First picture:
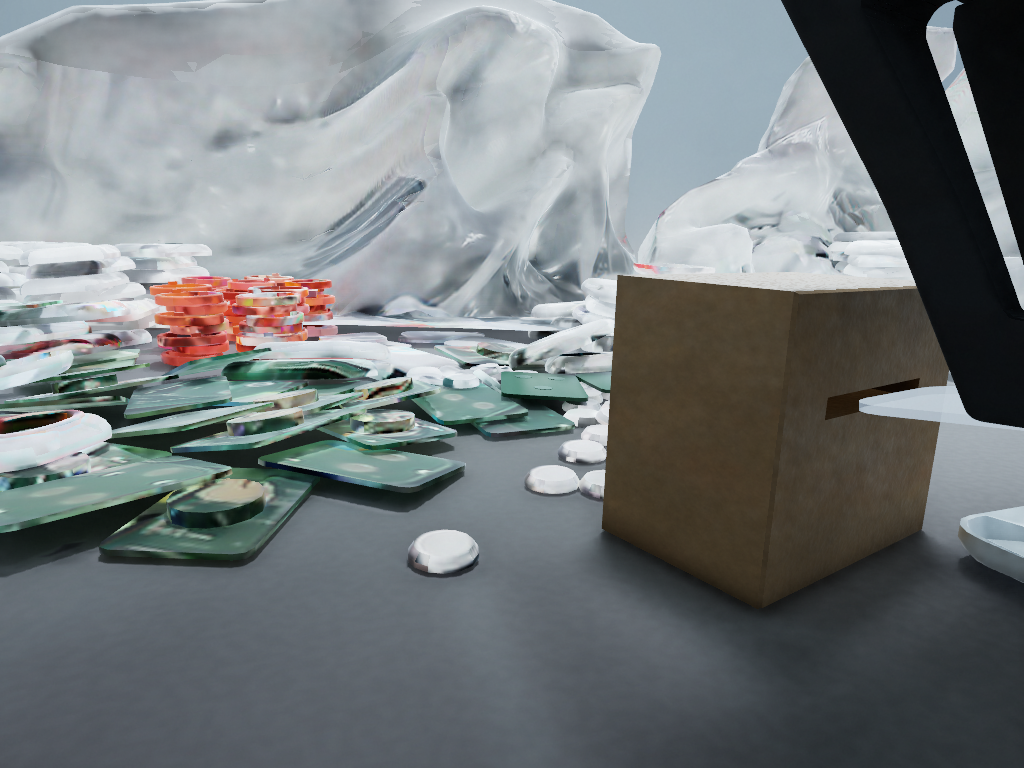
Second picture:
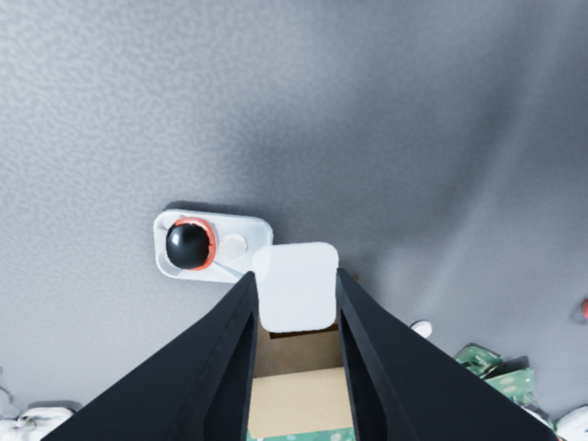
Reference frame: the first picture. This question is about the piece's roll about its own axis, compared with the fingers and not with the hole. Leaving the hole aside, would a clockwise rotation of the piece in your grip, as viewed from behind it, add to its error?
No
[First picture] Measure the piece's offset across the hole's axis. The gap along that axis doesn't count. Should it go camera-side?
Yes.
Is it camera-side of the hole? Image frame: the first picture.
No.
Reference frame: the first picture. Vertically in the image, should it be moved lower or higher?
Lower
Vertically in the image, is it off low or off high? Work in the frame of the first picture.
High
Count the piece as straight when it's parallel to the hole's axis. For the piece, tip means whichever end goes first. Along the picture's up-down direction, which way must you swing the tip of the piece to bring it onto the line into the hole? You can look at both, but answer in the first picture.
Upward
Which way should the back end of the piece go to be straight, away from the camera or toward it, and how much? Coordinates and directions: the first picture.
Away from the camera, 7 degrees.
